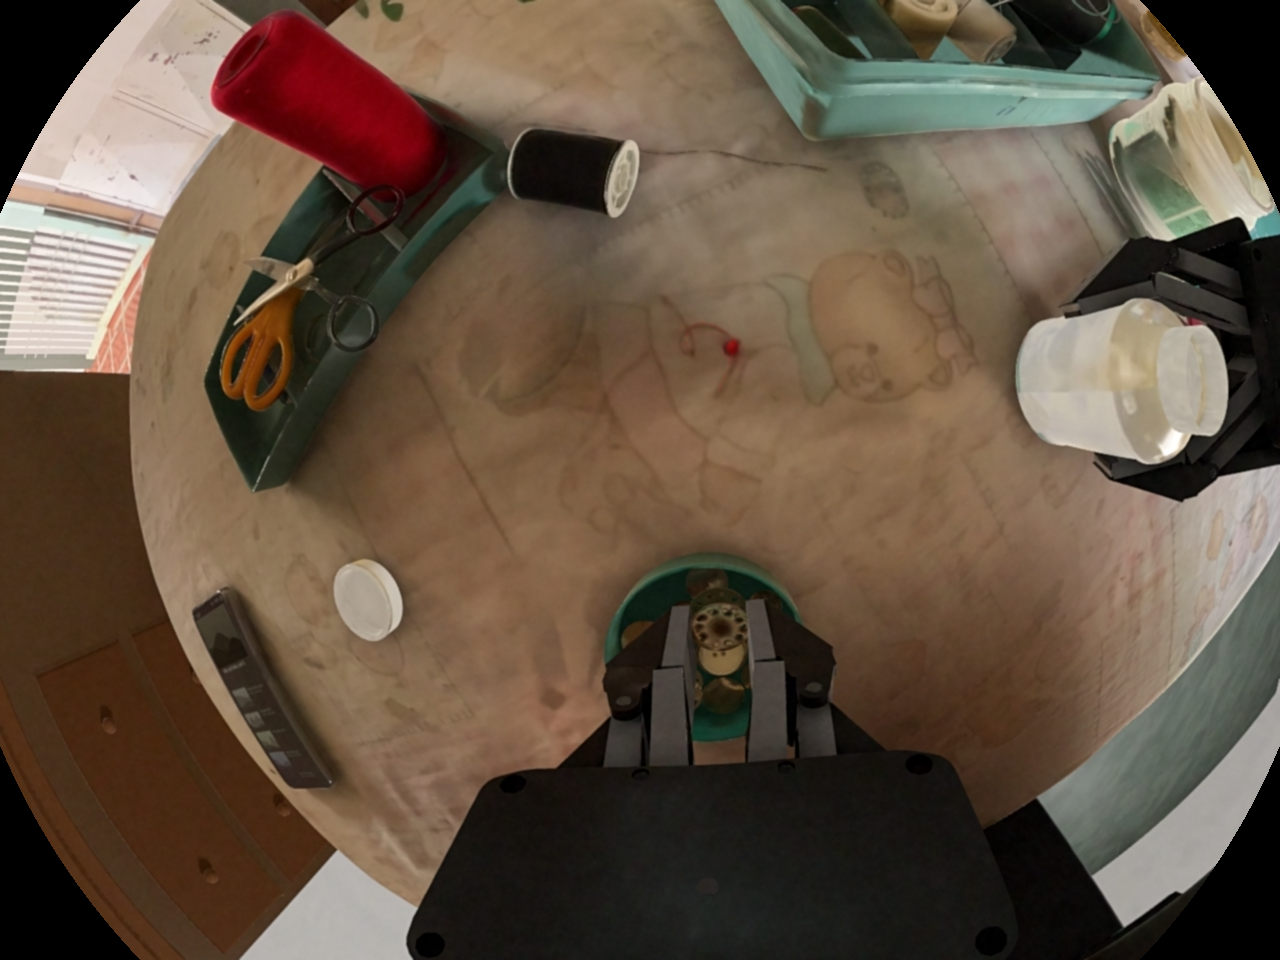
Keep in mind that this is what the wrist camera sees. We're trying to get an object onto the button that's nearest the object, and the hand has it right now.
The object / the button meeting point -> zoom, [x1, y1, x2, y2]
[650, 510, 800, 660]
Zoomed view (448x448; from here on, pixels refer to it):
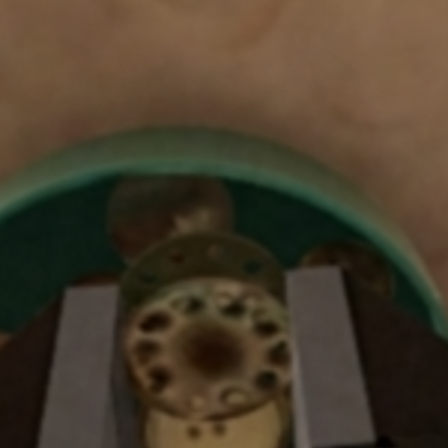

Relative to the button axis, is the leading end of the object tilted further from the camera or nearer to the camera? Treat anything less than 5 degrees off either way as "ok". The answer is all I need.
Nearer

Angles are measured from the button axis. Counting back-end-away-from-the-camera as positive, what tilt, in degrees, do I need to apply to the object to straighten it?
-12 degrees

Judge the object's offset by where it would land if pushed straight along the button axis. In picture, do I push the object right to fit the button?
No

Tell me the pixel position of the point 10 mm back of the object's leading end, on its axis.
[205, 351]

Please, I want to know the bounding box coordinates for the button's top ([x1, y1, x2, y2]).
[106, 161, 233, 280]

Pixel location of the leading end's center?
[204, 301]

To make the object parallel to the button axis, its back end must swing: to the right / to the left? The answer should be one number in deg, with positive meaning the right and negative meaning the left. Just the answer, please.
-1

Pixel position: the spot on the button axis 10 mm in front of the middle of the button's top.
[169, 247]

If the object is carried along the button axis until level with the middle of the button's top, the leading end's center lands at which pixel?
[201, 218]

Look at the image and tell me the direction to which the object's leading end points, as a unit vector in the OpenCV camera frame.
[0.12, -0.33, 0.94]
